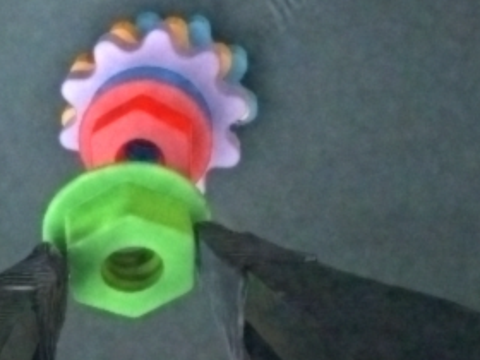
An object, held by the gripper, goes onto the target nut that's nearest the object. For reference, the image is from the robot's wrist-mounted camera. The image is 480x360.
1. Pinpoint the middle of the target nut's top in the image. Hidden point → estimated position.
(139, 162)
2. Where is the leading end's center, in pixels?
(126, 226)
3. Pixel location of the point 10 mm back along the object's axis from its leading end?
(131, 259)
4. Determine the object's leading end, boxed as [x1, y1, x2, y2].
[42, 158, 209, 285]
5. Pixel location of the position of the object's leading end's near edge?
(145, 158)
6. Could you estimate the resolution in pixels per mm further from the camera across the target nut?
3.7
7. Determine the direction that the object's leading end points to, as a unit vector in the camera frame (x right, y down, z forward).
[-0.08, -0.59, 0.81]
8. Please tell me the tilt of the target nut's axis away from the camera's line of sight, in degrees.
26
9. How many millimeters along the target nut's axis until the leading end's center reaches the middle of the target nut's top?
30.4 mm
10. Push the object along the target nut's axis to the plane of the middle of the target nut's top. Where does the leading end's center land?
(141, 163)
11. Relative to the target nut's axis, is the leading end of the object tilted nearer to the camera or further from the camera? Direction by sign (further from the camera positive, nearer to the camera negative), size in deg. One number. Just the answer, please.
-8
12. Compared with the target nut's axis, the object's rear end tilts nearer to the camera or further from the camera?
Further
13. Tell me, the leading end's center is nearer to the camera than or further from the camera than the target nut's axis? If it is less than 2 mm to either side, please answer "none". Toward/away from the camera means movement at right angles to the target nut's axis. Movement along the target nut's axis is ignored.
none
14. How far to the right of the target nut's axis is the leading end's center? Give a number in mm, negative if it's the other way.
0.4
